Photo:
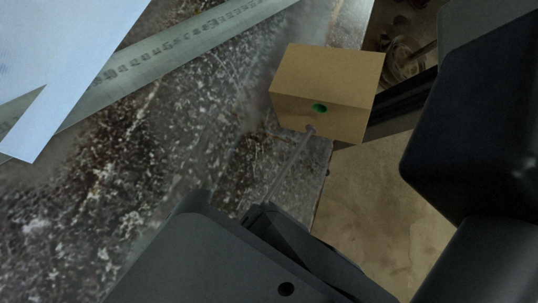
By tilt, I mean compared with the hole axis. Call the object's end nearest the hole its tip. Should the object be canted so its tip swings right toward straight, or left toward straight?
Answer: Left
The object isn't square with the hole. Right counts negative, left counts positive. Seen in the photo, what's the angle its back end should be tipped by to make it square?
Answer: -12°
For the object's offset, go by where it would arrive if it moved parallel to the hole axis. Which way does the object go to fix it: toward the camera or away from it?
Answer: Toward the camera, 8.9 mm.
